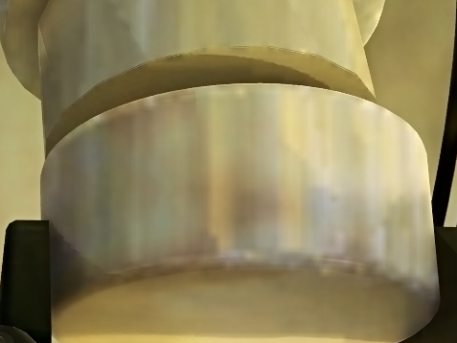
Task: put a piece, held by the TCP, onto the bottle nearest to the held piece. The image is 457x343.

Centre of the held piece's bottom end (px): (229, 171)
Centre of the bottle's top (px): (210, 148)
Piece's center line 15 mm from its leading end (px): (233, 257)
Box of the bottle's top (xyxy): [46, 46, 376, 226]
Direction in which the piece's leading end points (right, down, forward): [0.00, -0.93, 0.37]
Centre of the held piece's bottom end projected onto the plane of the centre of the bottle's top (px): (225, 145)
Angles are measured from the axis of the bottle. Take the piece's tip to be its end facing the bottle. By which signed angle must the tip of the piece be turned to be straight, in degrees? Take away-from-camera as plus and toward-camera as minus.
+5.2°
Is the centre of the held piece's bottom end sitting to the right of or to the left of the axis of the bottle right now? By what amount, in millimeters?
Right, 2.5 mm
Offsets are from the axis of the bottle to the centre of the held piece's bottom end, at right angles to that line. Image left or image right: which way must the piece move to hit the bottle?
Image left
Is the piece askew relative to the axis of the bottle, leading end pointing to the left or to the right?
Right
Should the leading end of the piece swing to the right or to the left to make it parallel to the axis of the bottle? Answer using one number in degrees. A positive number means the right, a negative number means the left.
-5.4
